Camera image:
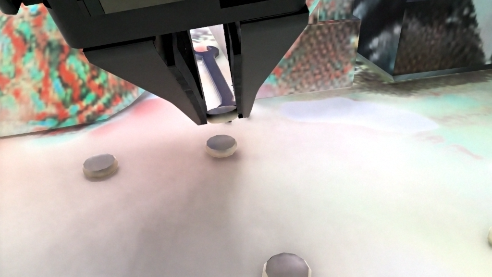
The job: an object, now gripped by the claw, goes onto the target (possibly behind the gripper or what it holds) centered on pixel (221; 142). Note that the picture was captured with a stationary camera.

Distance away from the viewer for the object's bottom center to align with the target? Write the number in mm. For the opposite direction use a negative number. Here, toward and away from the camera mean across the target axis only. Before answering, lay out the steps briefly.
Bottom at (223, 118), target at (221, 142)
Gap along the axis ≈ 14.2 mm
Pushed straight on, it lands at (224, 143)
Its miss has a component of 1.9 px toward the viewer
Scale that way ≈ 1.07 px/mm
Offset = 1.9 / 1.07 = 1.8 mm
So: 1.8
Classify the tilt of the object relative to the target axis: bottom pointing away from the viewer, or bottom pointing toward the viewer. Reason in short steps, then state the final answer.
Bottom at (223, 118)
10 mm back along its center line: (219, 98)
If it were straight, that would be at (221, 100)
The difference has a component of 2.3 px away from the viewer
At about 0.94 px/mm, that's 2.3 / 0.94 = 2.4 mm
Its rear end leans asin(2.4 / 10) = 14° that way, so its bottom points toward the viewer
So: Toward
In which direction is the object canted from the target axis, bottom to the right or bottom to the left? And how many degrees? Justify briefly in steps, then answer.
Bottom at (223, 118)
10 mm back along its center line: (219, 98)
If it were straight, that would be at (221, 100)
The difference has a component of 2.6 px to the left
At about 2.14 px/mm, that's 2.6 / 2.14 = 1.2 mm
Its rear end leans asin(1.2 / 10) = 7° that way, so its bottom points to the right
So: Right, 7 degrees
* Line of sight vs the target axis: 58 degrees
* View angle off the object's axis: 76 degrees
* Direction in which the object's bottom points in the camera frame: [0.16, 0.94, 0.30]
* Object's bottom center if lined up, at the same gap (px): (219, 117)
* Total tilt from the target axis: 16 degrees
